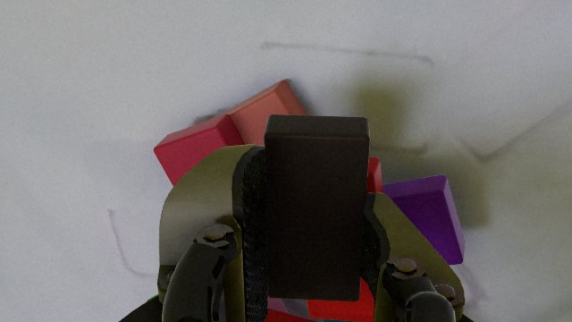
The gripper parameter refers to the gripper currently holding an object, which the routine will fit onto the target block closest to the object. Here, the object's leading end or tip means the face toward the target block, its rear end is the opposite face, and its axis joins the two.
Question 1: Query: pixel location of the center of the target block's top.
[338, 252]
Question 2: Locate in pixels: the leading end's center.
[316, 200]
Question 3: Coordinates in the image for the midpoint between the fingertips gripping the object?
[316, 203]
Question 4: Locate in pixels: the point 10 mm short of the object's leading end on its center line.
[315, 218]
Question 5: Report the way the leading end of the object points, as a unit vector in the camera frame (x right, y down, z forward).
[0.07, -0.50, 0.86]
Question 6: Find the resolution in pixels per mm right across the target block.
3.0
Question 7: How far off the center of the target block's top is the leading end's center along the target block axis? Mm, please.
7.6 mm
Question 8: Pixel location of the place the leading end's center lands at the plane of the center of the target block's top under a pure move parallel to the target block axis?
[322, 188]
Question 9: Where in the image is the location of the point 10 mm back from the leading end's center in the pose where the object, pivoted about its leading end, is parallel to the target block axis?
[307, 217]
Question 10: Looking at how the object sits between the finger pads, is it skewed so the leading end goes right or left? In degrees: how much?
0 degrees
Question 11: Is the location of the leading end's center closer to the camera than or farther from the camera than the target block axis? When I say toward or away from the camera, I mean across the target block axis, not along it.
closer
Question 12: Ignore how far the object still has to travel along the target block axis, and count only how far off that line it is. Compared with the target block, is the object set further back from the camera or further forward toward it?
Further forward
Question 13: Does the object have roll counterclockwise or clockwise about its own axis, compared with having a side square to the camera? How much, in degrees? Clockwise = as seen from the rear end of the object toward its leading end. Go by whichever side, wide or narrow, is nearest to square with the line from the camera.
2 degrees counterclockwise
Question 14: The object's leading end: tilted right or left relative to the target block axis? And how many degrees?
12 degrees left
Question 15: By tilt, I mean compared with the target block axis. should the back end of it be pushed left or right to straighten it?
left
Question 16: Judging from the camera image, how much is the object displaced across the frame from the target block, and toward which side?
13.3 mm toward the left
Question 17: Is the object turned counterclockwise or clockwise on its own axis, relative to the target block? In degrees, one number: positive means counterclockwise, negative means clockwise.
-9
